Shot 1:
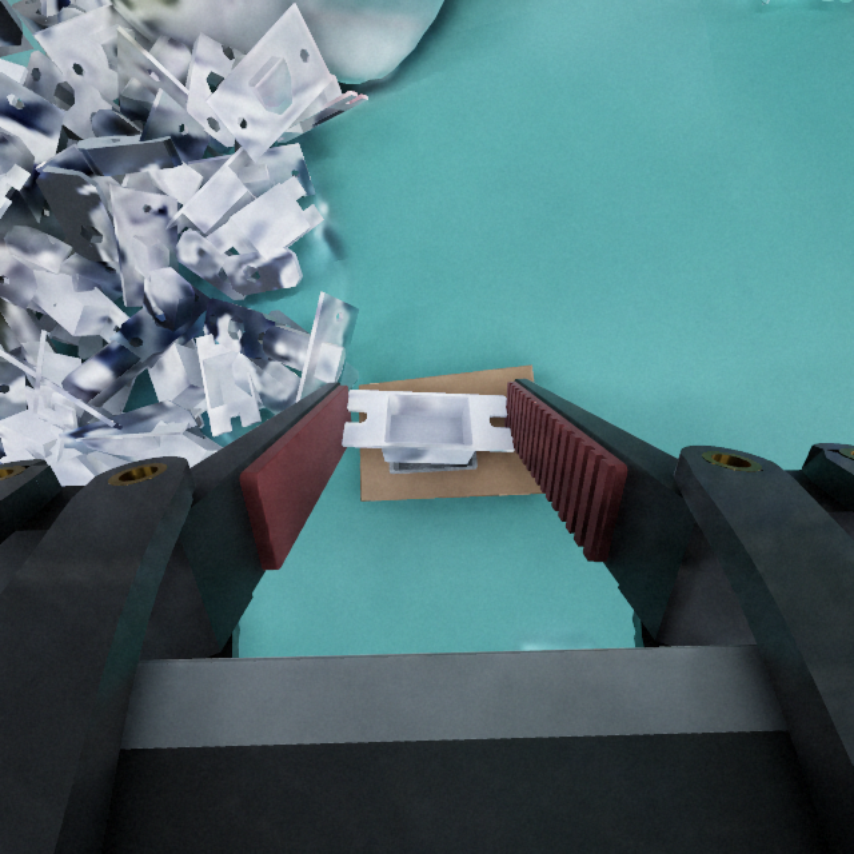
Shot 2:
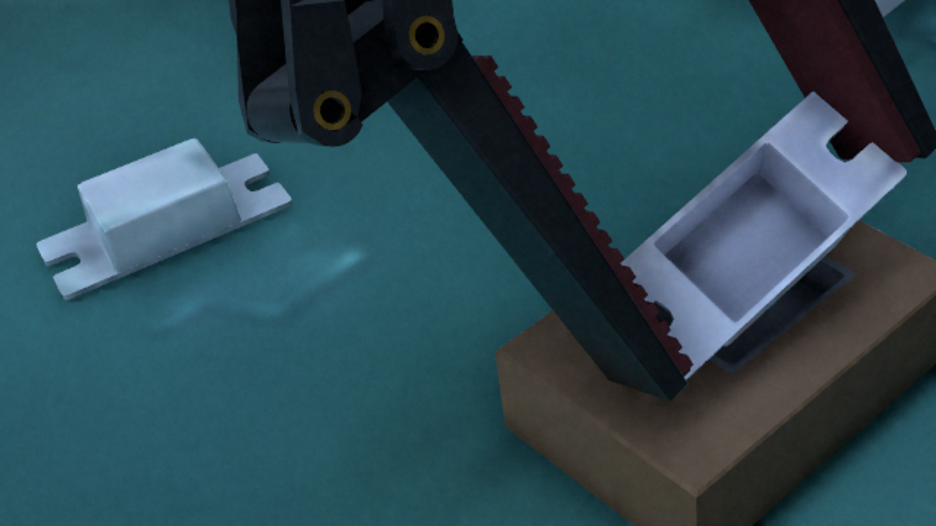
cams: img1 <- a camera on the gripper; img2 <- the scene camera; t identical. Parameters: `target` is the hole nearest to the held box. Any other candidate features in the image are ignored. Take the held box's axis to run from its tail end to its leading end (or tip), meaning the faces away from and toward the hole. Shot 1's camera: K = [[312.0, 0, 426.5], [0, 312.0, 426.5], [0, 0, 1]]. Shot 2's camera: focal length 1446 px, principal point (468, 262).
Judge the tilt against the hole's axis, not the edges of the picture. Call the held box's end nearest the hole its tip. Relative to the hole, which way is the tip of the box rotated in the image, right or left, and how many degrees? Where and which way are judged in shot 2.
Left, 8 degrees
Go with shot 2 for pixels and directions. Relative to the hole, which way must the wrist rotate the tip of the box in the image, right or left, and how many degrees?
Right, 8 degrees
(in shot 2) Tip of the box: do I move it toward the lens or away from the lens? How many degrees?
Toward the lens, 28°
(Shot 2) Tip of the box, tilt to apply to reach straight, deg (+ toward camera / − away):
28°
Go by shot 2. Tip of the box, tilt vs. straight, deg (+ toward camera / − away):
-28°
